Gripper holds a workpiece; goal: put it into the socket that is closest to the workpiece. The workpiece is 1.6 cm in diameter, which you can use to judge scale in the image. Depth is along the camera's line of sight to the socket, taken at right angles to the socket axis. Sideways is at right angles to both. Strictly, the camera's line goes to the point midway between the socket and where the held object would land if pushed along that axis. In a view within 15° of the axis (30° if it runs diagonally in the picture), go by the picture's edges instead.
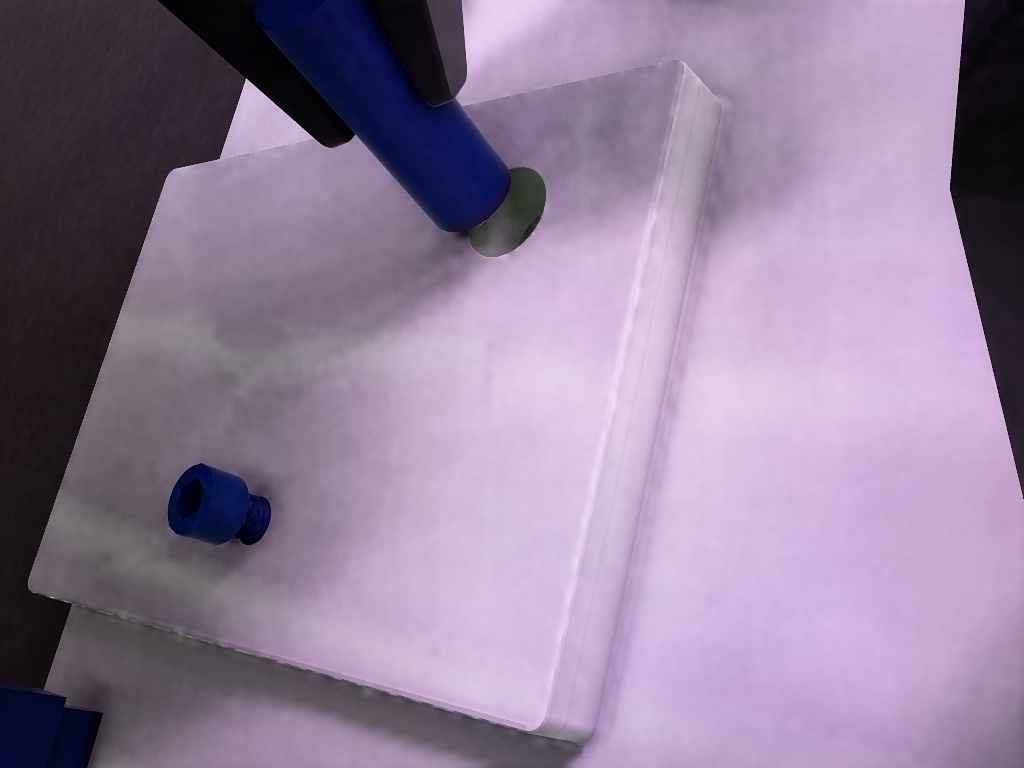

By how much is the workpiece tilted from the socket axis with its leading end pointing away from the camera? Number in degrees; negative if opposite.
1

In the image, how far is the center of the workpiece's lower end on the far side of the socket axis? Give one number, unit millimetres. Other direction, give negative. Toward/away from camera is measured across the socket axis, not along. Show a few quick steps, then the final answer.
Leading end at [471, 196], socket at [505, 211]
Gap along the axis ≈ 2.6 mm
Pushed straight in, it lands at [481, 202]
Its miss has a component of 24.9 px away from the camera
Scale that way ≈ 3.71 px/mm
Offset = 24.9 / 3.71 = 6.7 mm
So: 6.7

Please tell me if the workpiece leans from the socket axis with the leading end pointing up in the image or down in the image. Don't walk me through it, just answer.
down
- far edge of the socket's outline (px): [480, 193]
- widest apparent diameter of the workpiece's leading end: 92 px
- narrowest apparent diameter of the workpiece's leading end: 59 px
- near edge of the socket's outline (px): [532, 231]
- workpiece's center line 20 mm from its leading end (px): [409, 120]
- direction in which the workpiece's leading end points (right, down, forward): [0.47, 0.48, 0.74]
